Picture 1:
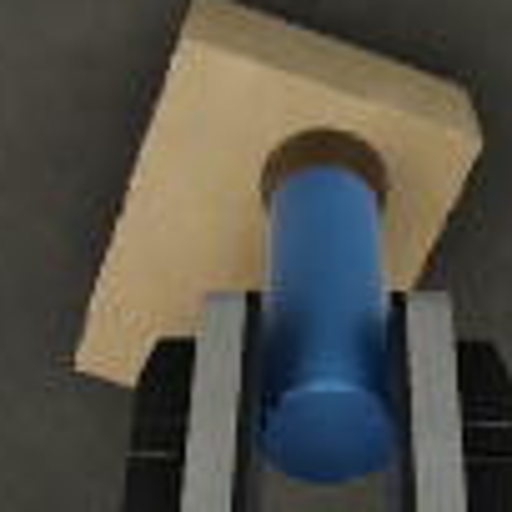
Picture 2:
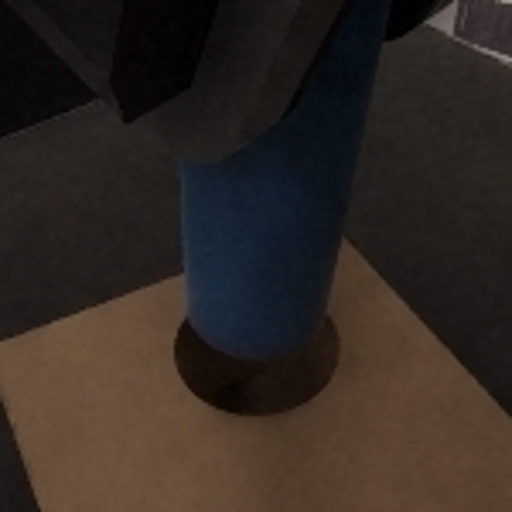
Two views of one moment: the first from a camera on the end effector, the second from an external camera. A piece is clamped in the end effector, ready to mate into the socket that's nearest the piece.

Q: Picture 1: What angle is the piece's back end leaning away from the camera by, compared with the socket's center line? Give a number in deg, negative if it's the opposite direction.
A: 5
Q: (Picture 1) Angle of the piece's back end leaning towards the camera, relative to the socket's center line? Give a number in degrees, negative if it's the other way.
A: -5
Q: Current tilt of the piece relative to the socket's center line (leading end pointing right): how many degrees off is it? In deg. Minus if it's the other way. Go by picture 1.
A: -1
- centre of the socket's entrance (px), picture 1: (324, 187)
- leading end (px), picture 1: (323, 210)
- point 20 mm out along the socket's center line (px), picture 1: (324, 249)
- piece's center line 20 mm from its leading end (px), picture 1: (325, 287)
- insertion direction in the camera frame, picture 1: [0.03, -0.55, 0.83]
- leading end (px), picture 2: (256, 304)
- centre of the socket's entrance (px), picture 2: (257, 344)
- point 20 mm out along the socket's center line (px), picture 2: (254, 220)
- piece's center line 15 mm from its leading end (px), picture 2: (265, 207)
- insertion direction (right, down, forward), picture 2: [-0.04, 0.70, 0.72]
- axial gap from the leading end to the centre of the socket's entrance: 8 mm
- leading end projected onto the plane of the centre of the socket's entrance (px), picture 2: (257, 345)
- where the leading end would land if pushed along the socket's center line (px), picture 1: (323, 188)
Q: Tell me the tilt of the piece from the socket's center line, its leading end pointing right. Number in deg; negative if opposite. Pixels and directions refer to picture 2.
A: -4
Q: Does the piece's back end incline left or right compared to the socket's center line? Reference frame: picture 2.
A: right
